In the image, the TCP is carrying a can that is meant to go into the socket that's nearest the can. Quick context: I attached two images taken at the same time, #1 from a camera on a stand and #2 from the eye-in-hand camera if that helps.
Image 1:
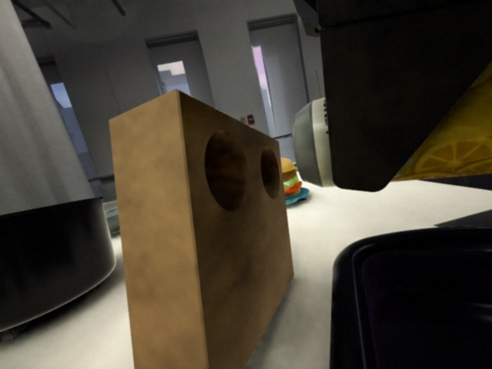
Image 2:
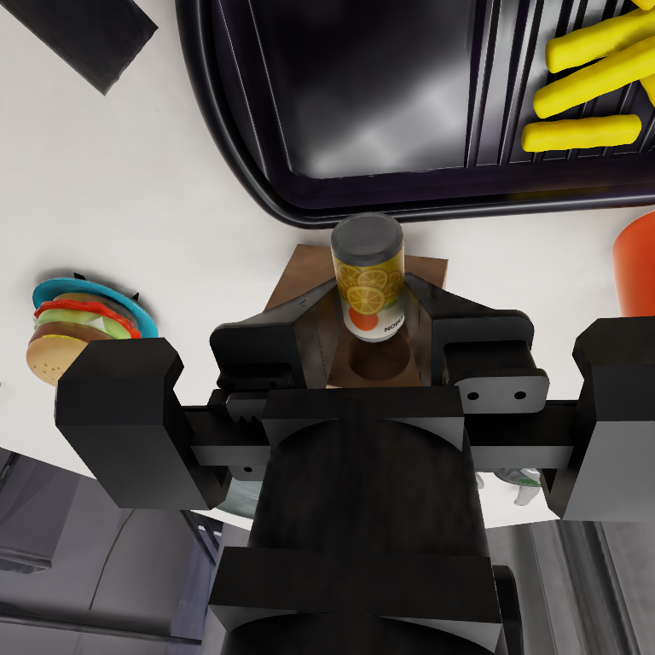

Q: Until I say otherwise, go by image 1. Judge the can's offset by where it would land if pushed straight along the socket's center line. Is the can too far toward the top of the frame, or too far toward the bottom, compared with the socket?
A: Too far toward the top
